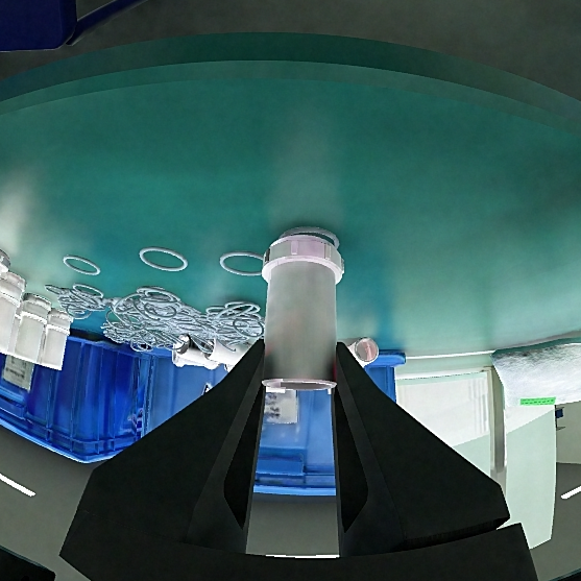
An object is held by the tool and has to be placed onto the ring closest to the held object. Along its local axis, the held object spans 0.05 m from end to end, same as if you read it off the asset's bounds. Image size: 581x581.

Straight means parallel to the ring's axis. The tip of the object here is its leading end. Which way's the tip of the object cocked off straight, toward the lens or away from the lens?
Away

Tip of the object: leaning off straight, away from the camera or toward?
Away

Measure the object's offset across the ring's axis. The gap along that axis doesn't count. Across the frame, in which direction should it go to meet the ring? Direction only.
right
